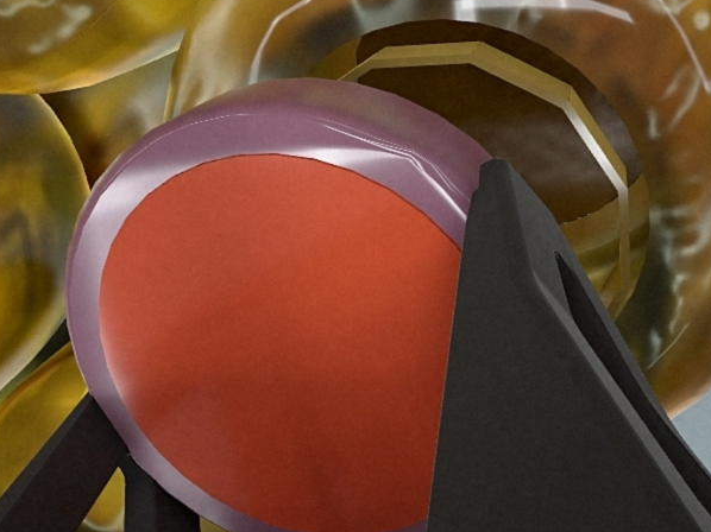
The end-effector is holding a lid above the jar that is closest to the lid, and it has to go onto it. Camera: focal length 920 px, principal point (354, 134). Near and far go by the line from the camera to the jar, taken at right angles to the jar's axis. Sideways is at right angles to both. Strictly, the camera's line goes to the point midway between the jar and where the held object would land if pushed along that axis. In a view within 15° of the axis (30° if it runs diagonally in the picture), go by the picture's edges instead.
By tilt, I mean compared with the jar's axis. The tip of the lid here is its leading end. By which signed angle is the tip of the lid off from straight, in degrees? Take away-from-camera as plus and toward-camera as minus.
-3.7°
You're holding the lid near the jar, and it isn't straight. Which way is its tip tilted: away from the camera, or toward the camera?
toward
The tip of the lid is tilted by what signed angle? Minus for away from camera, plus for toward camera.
+3.7°
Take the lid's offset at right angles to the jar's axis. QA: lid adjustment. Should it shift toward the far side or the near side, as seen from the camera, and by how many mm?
Near side, 11.4 mm
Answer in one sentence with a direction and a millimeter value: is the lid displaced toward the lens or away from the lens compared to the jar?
It is displaced 11.4 mm away from the lens.
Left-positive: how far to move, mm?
-9.9 mm
